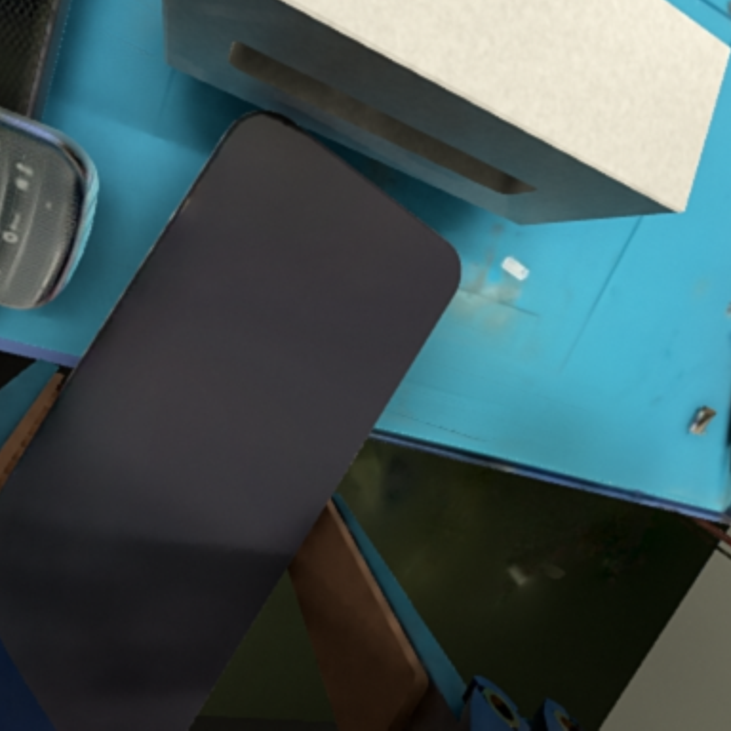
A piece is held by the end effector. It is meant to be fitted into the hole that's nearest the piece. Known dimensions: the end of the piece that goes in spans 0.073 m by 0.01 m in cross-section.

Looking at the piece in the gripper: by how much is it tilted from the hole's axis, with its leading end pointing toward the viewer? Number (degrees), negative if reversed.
0
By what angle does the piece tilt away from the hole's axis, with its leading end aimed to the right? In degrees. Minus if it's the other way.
+14
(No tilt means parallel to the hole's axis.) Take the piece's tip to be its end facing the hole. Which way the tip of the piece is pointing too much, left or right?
It points too much to the right.
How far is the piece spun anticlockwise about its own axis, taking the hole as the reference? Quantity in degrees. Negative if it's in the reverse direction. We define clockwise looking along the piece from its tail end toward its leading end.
-4
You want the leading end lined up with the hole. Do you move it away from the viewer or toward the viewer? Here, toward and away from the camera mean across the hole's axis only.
toward
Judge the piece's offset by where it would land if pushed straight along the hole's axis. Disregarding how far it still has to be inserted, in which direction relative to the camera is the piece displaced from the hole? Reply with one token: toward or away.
away
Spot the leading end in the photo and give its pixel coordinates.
(369, 185)
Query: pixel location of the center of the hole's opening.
(391, 130)
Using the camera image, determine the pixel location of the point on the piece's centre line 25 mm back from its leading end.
(317, 268)
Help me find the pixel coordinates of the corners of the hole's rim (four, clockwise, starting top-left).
(233, 38), (540, 189), (504, 196), (226, 64)
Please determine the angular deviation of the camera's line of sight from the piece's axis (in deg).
75
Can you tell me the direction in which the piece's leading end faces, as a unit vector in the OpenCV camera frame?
[0.53, -0.85, 0.03]
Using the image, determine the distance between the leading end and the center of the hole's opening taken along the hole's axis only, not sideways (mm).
8.2
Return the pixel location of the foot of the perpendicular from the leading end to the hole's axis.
(380, 165)
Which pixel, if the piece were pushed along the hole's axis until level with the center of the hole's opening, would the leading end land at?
(379, 155)
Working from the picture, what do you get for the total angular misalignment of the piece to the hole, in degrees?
14
